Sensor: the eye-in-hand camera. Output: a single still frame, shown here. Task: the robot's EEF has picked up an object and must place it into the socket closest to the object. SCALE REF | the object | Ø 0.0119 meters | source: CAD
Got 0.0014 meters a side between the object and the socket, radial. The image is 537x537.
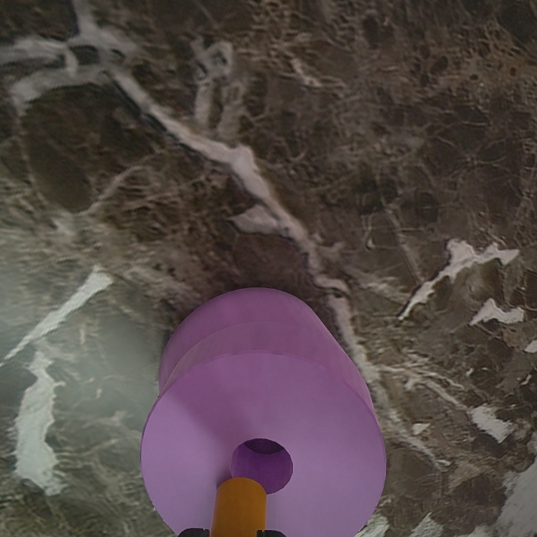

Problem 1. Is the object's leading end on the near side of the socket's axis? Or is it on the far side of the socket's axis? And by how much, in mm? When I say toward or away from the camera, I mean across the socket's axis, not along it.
7.5 mm to the far side

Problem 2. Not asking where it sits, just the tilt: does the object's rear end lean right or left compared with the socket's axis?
right

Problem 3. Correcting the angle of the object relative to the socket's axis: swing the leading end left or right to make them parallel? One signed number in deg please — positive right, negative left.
+3

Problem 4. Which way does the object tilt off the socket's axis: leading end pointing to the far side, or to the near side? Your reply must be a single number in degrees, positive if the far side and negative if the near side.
-5
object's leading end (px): (241, 494)
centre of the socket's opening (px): (261, 466)
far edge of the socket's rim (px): (256, 494)
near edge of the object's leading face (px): (244, 473)
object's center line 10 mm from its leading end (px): (238, 528)
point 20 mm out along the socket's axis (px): (253, 529)
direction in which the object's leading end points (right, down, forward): [0.01, -0.32, 0.95]
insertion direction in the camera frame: [0.06, -0.23, 0.97]
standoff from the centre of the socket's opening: 0.7 mm
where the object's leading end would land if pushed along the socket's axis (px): (241, 492)
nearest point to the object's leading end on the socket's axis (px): (260, 468)
